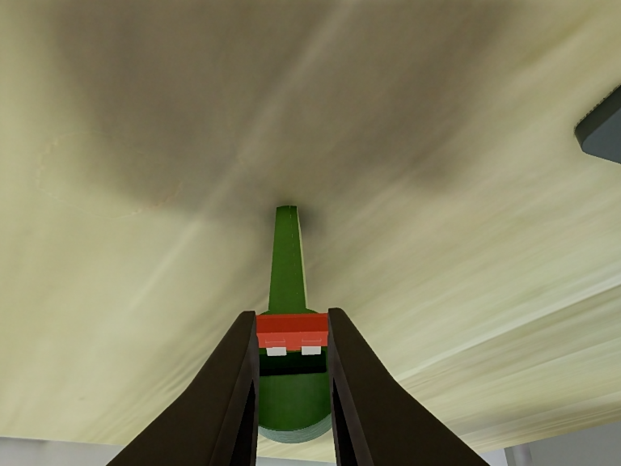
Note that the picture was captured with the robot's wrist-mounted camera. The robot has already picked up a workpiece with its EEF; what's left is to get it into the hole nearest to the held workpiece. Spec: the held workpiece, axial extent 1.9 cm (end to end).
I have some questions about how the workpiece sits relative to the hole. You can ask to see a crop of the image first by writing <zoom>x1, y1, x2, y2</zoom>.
<zoom>220, 250, 400, 430</zoom>
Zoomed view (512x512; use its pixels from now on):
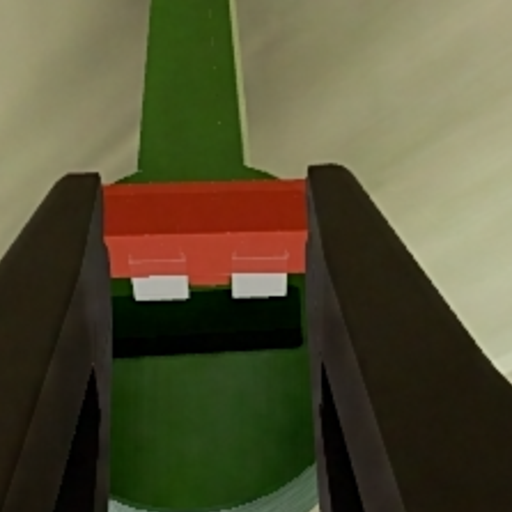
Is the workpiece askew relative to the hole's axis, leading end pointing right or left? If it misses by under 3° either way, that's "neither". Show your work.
Leading end at (210, 295)
10 mm back along its center line: (208, 252)
If it were straight, that would be at (198, 253)
The difference has a component of 9.6 px right
At about 11.93 px/mm, that's 9.6 / 11.93 = 0.8 mm
Its tail end leans asin(0.8 / 10) = 5° that way, so its leading end points left
Answer: Left
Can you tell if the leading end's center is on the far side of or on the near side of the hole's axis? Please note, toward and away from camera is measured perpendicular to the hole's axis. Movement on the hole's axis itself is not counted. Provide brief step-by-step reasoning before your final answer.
Leading end at (210, 295), hole at (191, 322)
Gap along the axis ≈ 1.1 mm
Pushed straight in, it lands at (211, 299)
Its miss has a component of 14.8 px to the far side
Scale that way ≈ 10.62 px/mm
Offset = 14.8 / 10.62 = 1.4 mm
Answer: Far side
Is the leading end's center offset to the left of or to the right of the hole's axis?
Right
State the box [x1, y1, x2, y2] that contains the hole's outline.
[80, 285, 302, 360]
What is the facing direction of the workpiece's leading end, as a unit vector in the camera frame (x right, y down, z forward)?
[-0.01, 0.56, 0.83]
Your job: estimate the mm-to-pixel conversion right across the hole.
11.2
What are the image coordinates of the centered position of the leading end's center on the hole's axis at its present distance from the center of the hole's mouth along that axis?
(189, 318)
